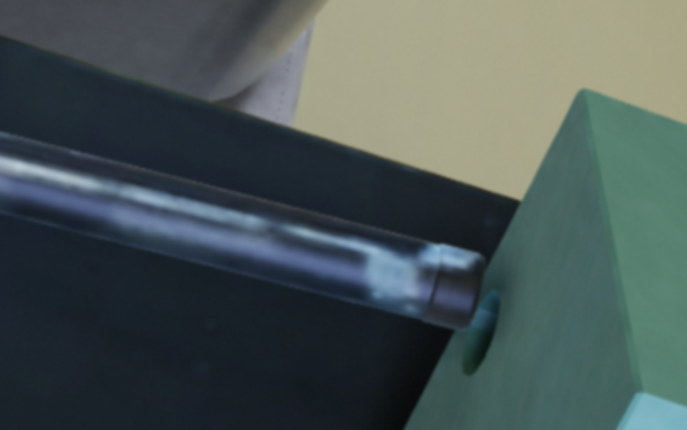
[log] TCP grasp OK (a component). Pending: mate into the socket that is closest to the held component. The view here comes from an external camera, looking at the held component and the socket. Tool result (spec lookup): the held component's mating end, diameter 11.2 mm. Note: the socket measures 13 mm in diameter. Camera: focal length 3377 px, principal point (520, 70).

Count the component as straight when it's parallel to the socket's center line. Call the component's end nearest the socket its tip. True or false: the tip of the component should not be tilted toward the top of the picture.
True
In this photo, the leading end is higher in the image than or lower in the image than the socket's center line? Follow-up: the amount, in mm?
5.0 mm higher
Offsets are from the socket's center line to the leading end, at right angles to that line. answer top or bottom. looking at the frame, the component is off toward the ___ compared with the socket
top
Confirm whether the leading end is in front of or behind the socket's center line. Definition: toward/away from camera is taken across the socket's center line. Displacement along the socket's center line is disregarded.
in front
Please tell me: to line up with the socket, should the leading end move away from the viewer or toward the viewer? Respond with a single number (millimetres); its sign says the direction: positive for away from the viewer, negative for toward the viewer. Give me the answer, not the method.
2.8
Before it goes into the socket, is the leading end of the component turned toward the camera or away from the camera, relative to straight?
toward
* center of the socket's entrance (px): (481, 332)
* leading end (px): (475, 293)
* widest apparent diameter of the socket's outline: 91 px
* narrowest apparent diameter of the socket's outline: 25 px
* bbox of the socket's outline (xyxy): [462, 289, 500, 376]
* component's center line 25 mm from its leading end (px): (302, 249)
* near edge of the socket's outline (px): (493, 337)
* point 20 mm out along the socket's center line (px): (349, 289)
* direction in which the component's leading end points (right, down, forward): [0.96, 0.25, 0.15]
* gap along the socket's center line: 3.4 mm
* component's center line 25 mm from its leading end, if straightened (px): (309, 237)
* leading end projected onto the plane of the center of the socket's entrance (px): (497, 300)
